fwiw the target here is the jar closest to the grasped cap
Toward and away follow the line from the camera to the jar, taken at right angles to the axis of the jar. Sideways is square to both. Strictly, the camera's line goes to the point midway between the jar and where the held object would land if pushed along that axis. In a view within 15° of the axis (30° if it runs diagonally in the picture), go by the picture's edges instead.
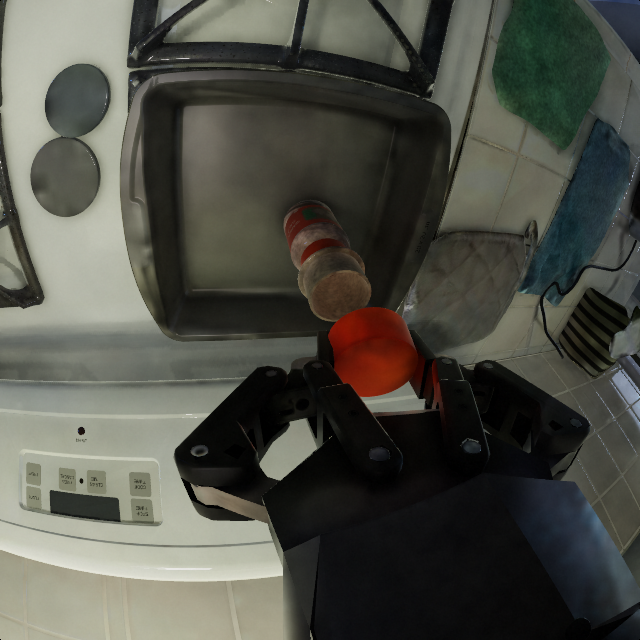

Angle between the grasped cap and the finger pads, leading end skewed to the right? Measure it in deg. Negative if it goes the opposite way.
-2
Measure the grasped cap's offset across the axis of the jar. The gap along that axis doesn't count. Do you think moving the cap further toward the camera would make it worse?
No
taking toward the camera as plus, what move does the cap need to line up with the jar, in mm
+5 mm
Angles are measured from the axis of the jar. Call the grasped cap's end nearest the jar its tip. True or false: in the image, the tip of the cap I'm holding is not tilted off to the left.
True
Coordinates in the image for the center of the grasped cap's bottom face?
(368, 339)
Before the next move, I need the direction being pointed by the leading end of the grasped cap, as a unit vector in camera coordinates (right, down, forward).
[-0.05, -0.65, 0.76]
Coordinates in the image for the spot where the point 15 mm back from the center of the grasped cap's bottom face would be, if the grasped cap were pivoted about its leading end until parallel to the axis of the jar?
(377, 359)
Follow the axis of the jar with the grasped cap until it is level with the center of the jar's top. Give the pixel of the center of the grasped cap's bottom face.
(349, 300)
